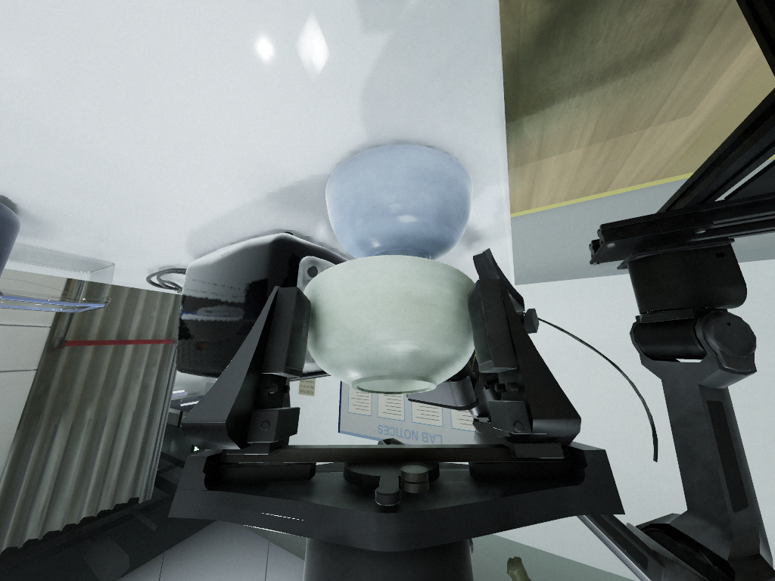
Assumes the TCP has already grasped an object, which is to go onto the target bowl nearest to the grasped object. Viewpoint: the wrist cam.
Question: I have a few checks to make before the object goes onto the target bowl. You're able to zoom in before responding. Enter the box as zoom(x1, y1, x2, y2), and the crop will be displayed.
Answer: zoom(270, 180, 560, 470)
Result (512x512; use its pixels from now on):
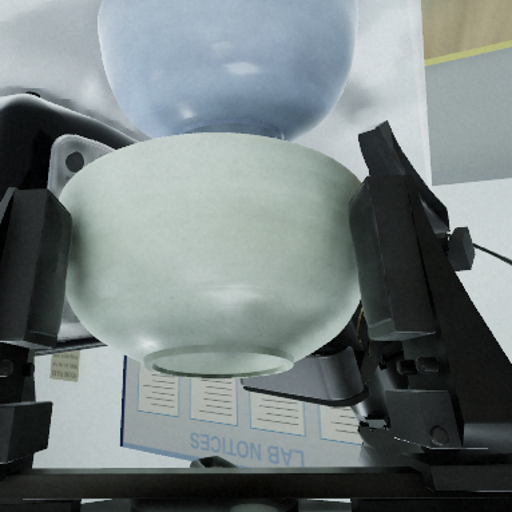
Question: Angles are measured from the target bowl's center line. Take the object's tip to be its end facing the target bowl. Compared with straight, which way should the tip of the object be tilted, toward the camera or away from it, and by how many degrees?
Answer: Toward the camera, 19°
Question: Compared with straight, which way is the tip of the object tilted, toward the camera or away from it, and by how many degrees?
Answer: Away from the camera, 19°
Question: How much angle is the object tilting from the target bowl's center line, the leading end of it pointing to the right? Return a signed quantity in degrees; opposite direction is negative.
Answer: -1
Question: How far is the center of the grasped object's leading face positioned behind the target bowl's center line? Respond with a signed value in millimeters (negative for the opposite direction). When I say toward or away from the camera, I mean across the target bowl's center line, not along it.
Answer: -14
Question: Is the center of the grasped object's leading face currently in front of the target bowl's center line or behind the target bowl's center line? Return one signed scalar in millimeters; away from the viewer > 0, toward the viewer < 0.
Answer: -14
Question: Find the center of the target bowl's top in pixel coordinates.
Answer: (228, 144)
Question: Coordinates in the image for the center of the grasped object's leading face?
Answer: (213, 229)
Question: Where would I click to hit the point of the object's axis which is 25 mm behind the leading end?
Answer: (214, 284)
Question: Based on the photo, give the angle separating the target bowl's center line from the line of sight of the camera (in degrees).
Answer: 70
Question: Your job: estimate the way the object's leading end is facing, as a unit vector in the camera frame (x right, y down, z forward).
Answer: [-0.01, -0.84, 0.54]
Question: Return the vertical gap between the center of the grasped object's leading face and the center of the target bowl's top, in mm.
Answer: 45
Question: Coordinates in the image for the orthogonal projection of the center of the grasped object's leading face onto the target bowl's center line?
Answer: (229, 234)
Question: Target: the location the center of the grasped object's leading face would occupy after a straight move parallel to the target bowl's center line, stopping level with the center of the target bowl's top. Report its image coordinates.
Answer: (213, 134)
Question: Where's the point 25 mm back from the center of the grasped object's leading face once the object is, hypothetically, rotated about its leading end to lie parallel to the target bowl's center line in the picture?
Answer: (214, 288)
